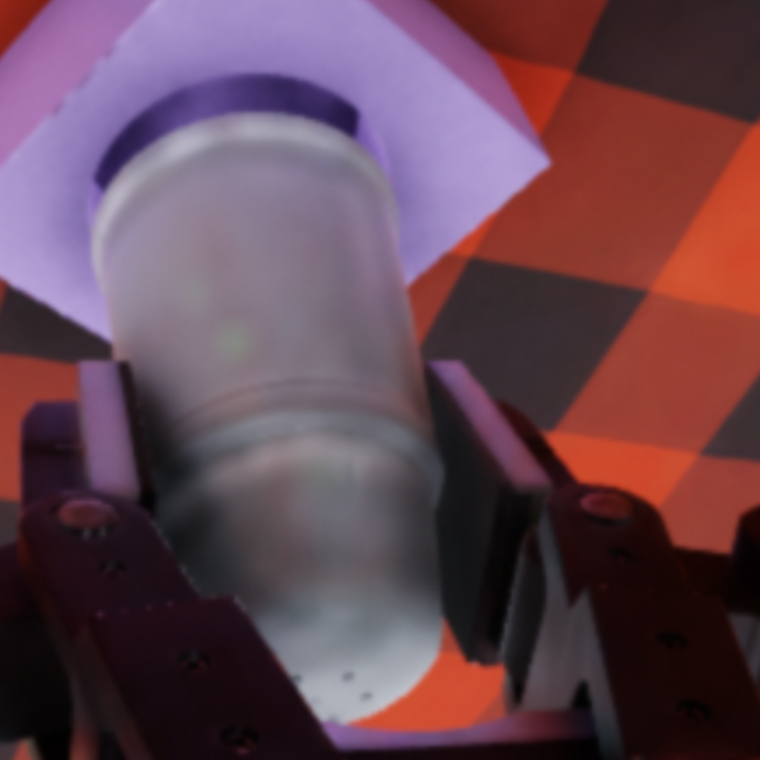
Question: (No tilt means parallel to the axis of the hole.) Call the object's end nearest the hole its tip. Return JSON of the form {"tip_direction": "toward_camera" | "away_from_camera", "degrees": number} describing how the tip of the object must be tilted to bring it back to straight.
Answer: {"tip_direction": "away_from_camera", "degrees": 4}
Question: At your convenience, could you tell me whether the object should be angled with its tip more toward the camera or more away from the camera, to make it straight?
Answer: Away
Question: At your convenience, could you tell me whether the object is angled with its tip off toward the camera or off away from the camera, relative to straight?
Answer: Toward
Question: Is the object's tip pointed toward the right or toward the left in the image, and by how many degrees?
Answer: Toward the right, 2°
